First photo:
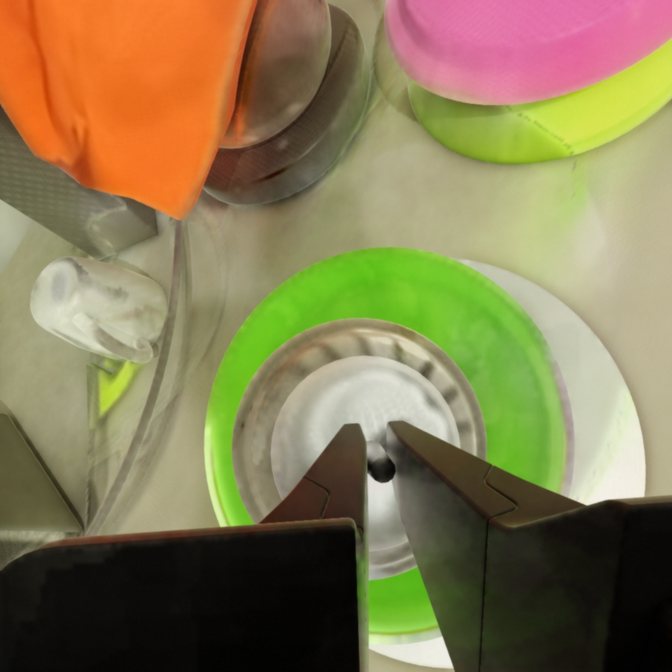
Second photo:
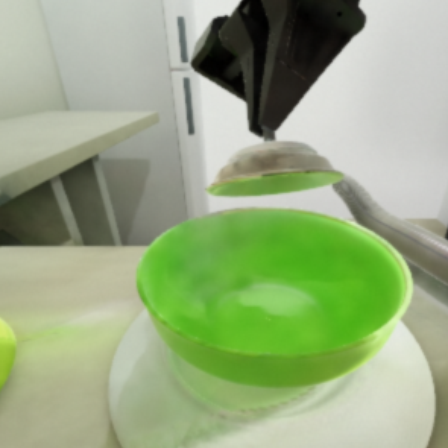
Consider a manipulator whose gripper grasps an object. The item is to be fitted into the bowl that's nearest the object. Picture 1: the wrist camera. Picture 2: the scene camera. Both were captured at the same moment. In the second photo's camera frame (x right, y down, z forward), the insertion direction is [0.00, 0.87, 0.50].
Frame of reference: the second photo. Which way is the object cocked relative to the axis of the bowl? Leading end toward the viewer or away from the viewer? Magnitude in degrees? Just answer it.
Toward, 26 degrees

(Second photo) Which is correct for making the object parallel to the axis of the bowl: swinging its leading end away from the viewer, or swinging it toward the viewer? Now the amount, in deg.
Away, 26 degrees

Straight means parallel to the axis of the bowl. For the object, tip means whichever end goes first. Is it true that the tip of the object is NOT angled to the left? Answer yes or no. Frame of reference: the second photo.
yes

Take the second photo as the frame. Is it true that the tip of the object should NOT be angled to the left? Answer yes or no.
no

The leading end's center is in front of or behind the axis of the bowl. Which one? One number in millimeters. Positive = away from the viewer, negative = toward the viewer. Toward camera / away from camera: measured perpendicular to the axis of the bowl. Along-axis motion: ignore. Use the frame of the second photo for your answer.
17.7

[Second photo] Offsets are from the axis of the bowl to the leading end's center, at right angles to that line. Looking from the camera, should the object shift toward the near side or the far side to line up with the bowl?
Near side

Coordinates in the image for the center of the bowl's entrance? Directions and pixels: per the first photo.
(357, 422)

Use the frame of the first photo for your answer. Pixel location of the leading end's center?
(360, 444)

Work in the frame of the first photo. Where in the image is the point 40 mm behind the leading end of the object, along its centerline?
(379, 465)

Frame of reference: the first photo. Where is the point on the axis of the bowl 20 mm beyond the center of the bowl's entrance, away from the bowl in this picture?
(340, 418)

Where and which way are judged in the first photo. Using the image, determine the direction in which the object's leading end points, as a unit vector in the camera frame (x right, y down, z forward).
[-0.05, 0.12, 0.99]

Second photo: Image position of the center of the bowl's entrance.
(272, 256)

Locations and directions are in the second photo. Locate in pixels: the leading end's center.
(273, 187)

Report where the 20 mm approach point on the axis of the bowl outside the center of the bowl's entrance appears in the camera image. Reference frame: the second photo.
(273, 226)

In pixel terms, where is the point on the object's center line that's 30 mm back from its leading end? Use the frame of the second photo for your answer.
(269, 136)

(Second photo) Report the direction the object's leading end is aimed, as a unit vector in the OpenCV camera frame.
[0.10, 0.99, 0.07]

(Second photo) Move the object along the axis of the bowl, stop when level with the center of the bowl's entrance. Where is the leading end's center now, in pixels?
(272, 242)

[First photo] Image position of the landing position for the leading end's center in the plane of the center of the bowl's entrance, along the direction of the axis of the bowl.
(392, 447)

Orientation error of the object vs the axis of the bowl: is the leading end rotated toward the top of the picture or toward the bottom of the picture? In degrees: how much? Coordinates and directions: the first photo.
Up, 4 degrees

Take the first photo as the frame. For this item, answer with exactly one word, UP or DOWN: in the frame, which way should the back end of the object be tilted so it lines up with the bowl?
UP
